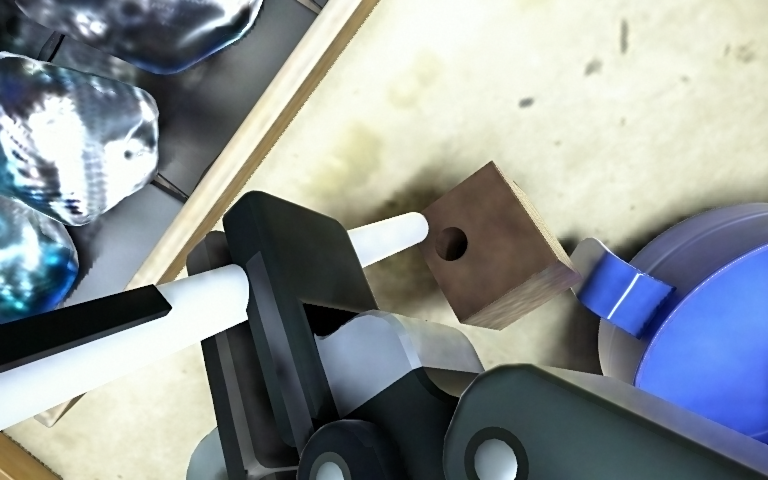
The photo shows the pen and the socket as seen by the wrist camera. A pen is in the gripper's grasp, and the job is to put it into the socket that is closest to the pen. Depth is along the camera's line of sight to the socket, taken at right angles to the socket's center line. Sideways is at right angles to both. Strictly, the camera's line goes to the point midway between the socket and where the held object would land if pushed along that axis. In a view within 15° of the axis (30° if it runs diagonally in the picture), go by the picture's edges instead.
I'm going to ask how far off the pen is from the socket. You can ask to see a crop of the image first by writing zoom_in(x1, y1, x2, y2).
zoom_in(320, 110, 510, 300)
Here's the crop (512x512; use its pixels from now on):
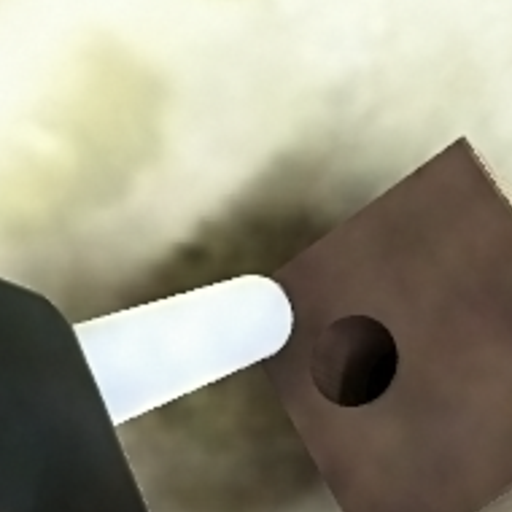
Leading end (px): (257, 315)
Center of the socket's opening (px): (353, 360)
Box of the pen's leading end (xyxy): [218, 274, 296, 356]
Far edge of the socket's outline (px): (315, 342)
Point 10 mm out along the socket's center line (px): (312, 340)
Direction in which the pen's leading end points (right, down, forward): [0.38, -0.14, 0.91]
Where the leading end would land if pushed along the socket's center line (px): (273, 323)

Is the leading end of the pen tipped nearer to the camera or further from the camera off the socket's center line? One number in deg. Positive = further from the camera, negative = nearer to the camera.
14

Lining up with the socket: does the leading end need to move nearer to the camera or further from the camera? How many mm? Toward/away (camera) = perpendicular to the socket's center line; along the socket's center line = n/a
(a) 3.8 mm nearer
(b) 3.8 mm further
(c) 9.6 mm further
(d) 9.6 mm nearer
d

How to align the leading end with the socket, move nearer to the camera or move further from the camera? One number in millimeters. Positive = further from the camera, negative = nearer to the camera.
-9.6
